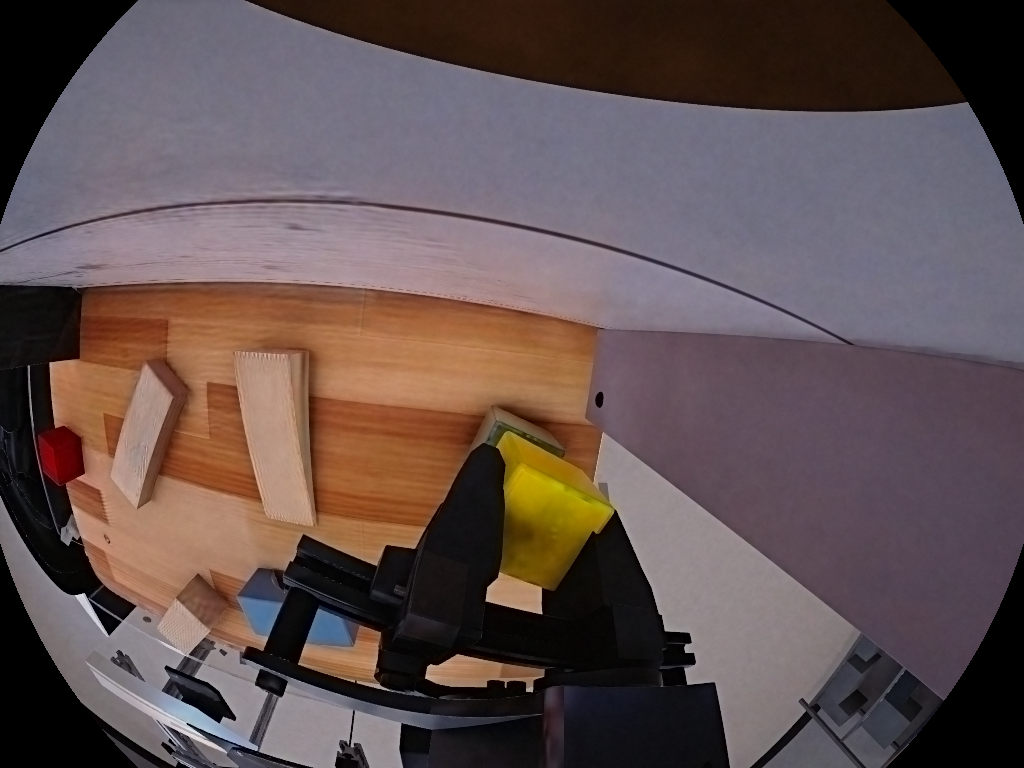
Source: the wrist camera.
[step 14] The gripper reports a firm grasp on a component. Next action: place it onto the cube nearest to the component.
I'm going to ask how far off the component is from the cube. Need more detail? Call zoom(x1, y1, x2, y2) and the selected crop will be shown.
zoom(390, 390, 630, 630)
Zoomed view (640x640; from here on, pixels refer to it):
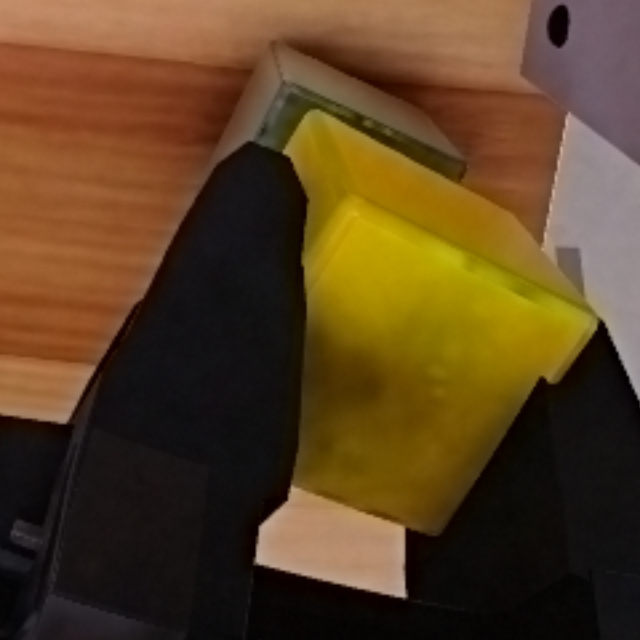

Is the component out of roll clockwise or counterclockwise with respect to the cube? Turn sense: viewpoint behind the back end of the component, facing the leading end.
Clockwise

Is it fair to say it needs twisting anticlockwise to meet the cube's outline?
Yes

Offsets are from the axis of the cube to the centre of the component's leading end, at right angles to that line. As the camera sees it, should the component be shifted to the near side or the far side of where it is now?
the far side

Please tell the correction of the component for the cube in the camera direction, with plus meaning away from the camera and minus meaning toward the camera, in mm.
+4 mm

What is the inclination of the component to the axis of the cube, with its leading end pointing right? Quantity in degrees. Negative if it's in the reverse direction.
0
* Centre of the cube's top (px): (335, 214)
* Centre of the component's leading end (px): (351, 262)
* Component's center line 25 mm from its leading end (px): (393, 370)
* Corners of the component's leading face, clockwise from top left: (309, 102), (516, 212), (389, 399), (183, 308)
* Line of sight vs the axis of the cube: 23°
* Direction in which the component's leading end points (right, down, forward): [-0.13, -0.15, 0.98]
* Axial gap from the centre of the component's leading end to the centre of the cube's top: 24 mm
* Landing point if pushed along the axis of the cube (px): (324, 191)
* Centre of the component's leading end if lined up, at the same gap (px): (363, 289)
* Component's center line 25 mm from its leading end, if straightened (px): (393, 370)
